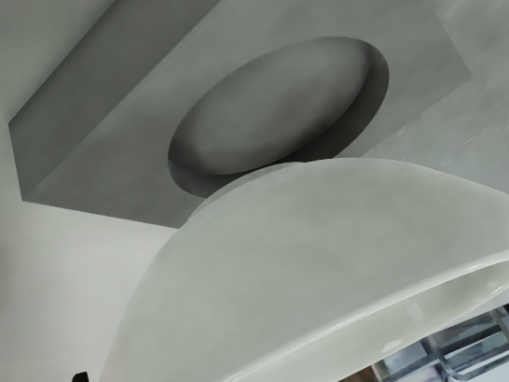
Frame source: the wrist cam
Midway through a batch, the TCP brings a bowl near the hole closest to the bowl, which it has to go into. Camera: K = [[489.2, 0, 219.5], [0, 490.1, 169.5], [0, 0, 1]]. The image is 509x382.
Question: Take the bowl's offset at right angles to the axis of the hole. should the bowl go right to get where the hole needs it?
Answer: yes
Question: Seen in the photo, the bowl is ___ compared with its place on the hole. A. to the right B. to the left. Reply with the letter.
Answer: B
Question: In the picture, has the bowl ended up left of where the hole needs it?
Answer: Yes
